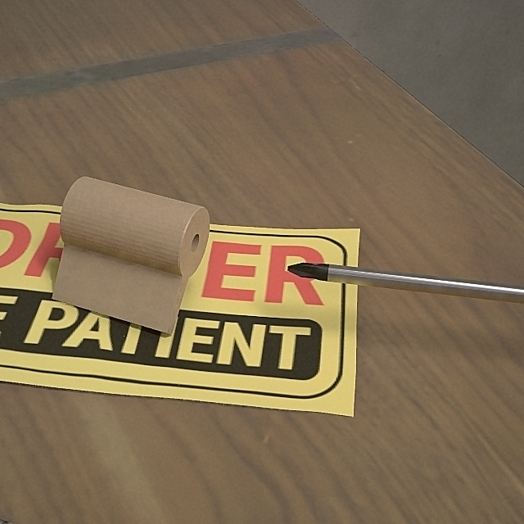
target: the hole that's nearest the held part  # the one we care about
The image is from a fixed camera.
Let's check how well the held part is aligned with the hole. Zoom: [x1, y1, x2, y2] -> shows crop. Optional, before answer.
[180, 150, 430, 400]
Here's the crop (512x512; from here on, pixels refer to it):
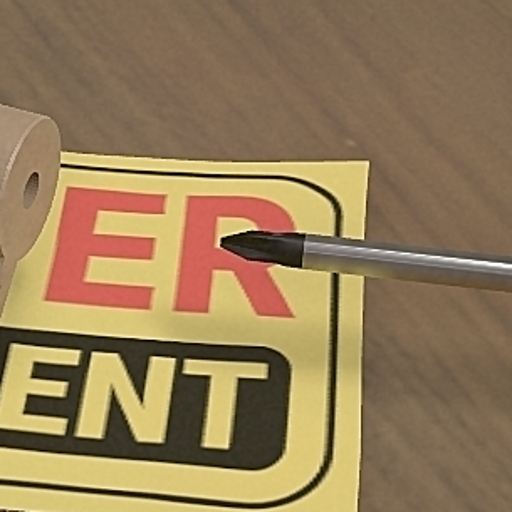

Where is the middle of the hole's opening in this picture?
(31, 190)

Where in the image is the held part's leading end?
(220, 241)

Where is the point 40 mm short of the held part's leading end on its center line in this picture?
(461, 269)

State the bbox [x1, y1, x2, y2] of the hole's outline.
[22, 171, 39, 209]

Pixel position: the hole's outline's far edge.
(37, 192)

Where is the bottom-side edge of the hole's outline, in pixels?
(25, 209)

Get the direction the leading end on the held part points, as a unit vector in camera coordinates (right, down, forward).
[-0.99, -0.11, 0.10]

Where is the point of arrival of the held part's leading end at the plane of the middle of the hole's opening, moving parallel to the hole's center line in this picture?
(30, 190)

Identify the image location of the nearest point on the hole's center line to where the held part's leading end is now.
(220, 241)

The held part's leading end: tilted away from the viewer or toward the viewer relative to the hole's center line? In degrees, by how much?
toward, 10°

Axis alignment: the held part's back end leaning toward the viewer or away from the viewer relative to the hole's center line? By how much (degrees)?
away, 10°

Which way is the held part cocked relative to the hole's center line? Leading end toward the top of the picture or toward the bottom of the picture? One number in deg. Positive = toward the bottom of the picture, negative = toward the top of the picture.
9

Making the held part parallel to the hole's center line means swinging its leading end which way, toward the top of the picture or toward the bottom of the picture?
up
